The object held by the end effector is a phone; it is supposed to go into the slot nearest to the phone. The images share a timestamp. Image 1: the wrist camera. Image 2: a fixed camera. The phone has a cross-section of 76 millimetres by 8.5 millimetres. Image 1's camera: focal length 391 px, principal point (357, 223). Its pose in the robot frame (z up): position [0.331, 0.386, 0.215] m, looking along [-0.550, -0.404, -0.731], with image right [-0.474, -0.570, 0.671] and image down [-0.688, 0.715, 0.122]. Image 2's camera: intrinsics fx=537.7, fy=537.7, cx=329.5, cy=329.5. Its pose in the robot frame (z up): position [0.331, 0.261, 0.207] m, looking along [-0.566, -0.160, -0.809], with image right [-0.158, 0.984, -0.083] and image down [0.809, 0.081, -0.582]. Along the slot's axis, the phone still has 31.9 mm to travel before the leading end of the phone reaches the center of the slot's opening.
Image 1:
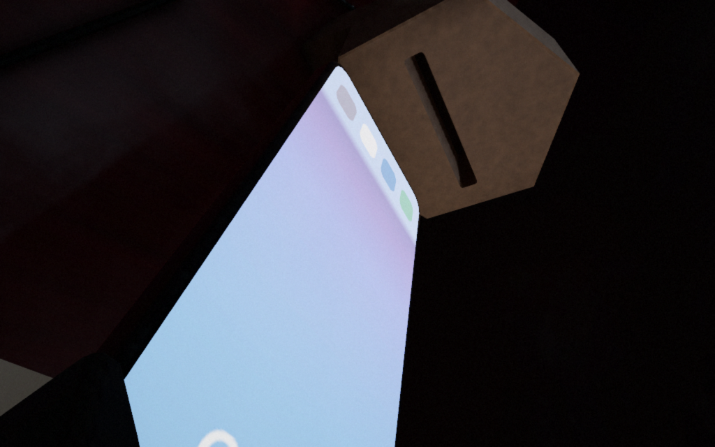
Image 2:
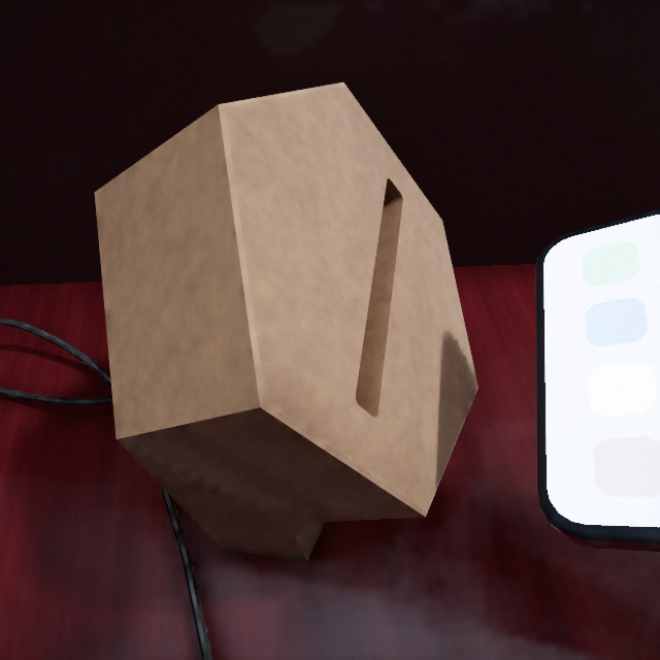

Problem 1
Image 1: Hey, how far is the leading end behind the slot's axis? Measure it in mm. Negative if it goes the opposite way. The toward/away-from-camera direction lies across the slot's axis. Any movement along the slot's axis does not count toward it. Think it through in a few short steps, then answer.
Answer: Image 1: leading end at (376, 141), slot at (444, 127)
Image 2: leading end at (540, 373), slot at (383, 281)
Let g be the gap along the axis, d the offset away from image 1's camera, and s the offset to the right in image 1
s ≈ -30.3 mm
In image 1 it looks 2.0 mm out along the axis: 0.48 g + 0.87 d + 0.14 s = 2.0
In image 2 it looks 27.9 mm out along the axis: 0.89 g + 0.44 d - 0.14 s = 27.9
Solving: g = 31.7 mm, d = -10.3 mm
So: -10.3
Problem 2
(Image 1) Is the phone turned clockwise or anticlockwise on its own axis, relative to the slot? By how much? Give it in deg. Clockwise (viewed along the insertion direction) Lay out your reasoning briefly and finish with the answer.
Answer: Across its leading end, its midline runs from (367, 144) to (384, 137)
Matched to the slot, that would run from (367, 144) to (385, 137)
So it's rolled about 2° anticlockwise
So: 2° anticlockwise
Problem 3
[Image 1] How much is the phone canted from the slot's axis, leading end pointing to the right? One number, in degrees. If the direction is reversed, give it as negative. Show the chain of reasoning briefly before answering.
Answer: Leading end at (376, 141)
50 mm back along its center line: (353, 213)
If it were straight, that would be at (362, 219)
The difference has a component of 8.2 px to the left
At about 3.03 px/mm, that's 8.2 / 3.03 = 2.7 mm
Its rear end leans asin(2.7 / 50) = 3° that way, so its leading end points to the right
So: 3
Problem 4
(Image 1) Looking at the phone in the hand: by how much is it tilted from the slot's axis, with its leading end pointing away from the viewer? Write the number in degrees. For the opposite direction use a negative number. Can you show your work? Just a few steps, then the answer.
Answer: If it were straight, the phone would be seen about 31° from end-on
It's seen about 29° from end-on
Its rear end leans 31 - 29 = 2° toward the viewer, so its leading end points away from the viewer
So: 2
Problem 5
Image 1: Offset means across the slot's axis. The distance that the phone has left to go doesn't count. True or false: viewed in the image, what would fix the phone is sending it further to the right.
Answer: True
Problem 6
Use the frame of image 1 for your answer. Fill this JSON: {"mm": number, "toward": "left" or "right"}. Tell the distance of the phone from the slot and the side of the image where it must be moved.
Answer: {"mm": 30.3, "toward": "right"}
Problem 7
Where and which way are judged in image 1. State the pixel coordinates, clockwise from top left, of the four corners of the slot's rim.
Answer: (403, 60), (422, 50), (477, 183), (461, 188)
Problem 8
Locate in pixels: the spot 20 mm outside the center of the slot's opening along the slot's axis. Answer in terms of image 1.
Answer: (445, 149)
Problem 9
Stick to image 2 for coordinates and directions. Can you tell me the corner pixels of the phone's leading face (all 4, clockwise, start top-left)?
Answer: (533, 252), (544, 271), (547, 525), (534, 512)
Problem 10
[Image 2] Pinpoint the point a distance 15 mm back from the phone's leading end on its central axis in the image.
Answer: (610, 364)
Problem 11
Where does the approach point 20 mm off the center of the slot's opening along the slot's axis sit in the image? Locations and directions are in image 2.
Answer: (452, 258)
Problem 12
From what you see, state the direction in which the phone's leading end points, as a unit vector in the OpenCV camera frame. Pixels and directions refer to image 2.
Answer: [-0.79, 0.17, 0.58]
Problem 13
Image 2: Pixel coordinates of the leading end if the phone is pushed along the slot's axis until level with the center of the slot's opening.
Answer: (419, 396)
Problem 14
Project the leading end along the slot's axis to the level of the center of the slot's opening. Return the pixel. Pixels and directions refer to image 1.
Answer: (382, 107)
